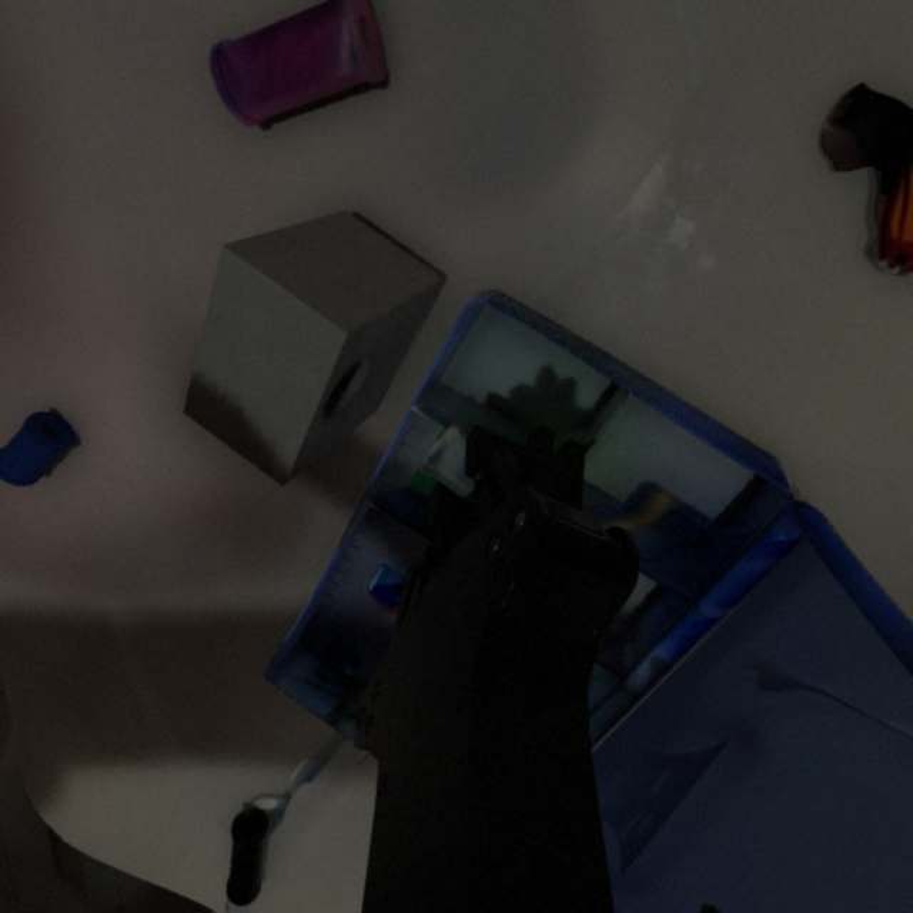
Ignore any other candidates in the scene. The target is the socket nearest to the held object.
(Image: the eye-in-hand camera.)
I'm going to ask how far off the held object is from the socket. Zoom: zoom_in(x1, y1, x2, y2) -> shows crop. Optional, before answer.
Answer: zoom_in(250, 290, 500, 540)
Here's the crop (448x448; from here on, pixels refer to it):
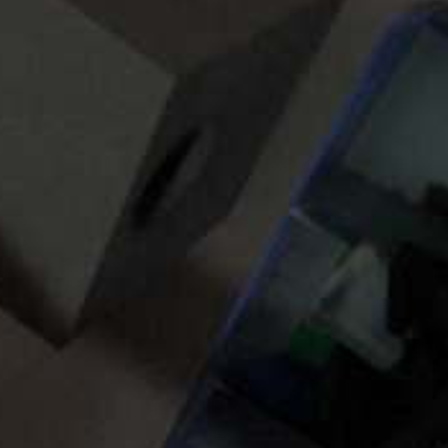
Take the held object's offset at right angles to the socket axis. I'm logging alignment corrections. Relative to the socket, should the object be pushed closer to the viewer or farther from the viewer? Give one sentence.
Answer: It should be pushed closer to the viewer.
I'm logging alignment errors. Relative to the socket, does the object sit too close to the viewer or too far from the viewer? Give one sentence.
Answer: It sits too far from the viewer.
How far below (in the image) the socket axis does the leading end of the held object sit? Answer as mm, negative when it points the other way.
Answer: -1.7
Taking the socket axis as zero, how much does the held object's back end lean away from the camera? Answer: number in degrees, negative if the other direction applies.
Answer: 1
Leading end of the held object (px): [336, 279]
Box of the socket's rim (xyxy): [132, 120, 216, 230]
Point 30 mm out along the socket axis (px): [312, 274]
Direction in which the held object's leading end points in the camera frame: [-0.82, -0.57, 0.06]
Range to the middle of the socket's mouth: 20.4 cm
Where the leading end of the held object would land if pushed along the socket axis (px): [185, 171]
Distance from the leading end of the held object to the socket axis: 3.8 mm
